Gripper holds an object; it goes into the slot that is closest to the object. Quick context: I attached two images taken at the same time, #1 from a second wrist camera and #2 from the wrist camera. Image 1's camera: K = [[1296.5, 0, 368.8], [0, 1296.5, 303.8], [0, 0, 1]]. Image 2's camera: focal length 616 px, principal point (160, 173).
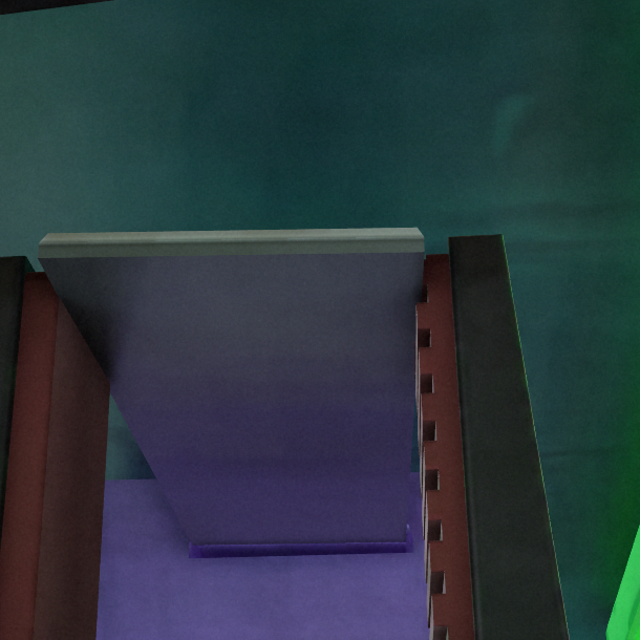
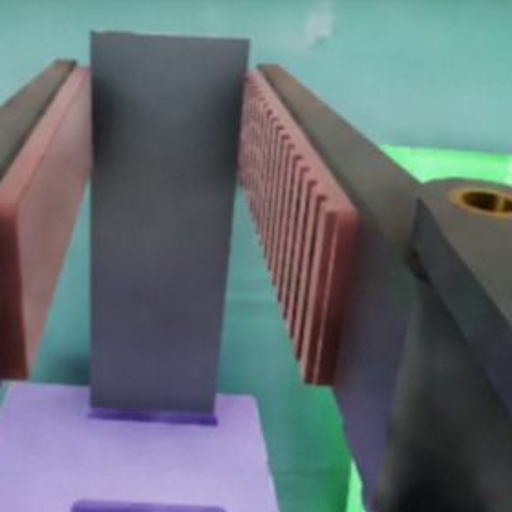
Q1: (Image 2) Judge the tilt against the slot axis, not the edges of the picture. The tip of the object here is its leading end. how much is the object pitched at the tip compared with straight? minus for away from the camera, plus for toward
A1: -4°
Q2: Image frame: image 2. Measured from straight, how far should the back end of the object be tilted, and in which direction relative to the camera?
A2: 4°, away from the camera
